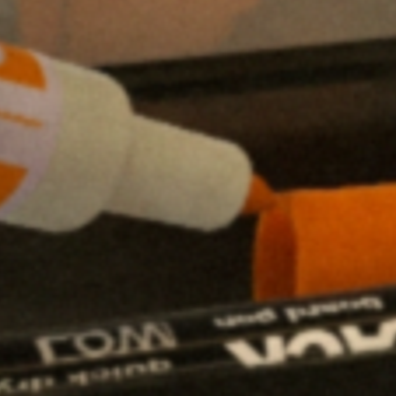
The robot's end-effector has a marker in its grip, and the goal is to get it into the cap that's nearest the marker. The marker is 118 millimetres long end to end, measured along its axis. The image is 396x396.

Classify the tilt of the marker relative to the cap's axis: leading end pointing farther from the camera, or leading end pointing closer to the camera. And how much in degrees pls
21 degrees farther
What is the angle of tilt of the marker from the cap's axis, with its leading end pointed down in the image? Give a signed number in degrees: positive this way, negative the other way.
+15
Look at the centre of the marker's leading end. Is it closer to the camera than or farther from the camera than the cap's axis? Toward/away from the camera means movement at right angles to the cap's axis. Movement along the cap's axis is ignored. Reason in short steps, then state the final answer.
Leading end at (272, 200), cap at (276, 276)
Gap along the axis ≈ 1.8 mm
Pushed straight in, it lands at (288, 200)
Its miss has a component of 12.9 px closer to the camera
Scale that way ≈ 2.76 px/mm
Offset = 12.9 / 2.76 = 4.7 mm
=> Closer
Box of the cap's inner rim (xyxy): [258, 211, 296, 341]
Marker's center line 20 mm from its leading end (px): (125, 151)
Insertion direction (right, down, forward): [0.95, 0.01, 0.33]
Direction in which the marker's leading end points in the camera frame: [0.74, 0.31, 0.59]
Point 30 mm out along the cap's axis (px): (5, 283)
